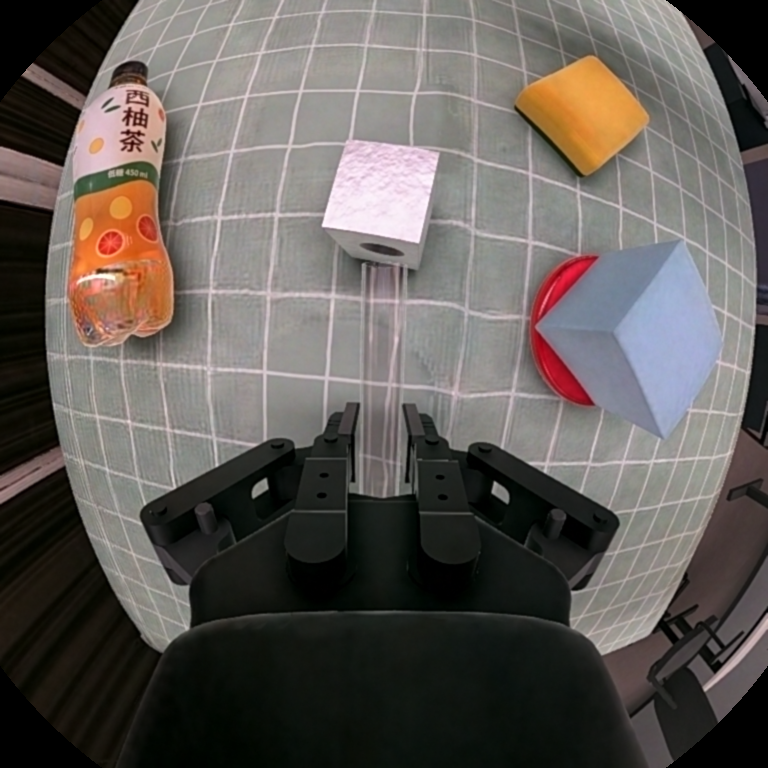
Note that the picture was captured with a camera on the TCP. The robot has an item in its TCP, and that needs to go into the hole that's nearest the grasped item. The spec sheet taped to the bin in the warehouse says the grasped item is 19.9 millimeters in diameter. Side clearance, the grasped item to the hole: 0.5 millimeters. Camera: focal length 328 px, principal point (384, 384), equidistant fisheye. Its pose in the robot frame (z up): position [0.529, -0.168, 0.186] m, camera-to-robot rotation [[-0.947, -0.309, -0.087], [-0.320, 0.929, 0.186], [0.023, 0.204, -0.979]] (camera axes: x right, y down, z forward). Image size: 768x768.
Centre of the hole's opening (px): (381, 249)
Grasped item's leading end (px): (384, 264)
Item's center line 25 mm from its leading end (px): (383, 320)
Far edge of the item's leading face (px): (383, 267)
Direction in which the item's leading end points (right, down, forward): [0.03, -0.98, -0.22]
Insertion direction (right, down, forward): [0.22, -0.96, -0.19]
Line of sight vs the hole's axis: 78°
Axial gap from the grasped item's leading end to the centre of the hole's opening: 6.7 mm
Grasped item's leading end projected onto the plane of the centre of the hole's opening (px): (388, 250)

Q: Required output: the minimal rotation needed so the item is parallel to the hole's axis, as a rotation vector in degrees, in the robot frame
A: [1, 0, -11]

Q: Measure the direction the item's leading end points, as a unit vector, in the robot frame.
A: [0.30, -0.96, 0.02]

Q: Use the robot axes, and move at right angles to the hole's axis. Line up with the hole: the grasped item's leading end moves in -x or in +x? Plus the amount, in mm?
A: 2.8 mm +x

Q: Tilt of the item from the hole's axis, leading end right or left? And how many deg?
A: 11° left

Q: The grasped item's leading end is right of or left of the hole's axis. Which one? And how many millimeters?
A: 2.7 mm right

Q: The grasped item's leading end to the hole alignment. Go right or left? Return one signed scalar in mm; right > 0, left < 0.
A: -2.7

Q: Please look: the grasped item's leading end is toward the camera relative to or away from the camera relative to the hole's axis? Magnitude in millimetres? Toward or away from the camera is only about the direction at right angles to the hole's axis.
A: Unclear from this view: somewhere between 10.0 mm toward and 0.0 mm. I'd look again from closer, or from another side.

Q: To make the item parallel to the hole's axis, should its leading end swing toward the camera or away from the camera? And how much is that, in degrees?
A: 1° away
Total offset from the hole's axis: 3.6 mm
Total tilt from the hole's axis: 11°
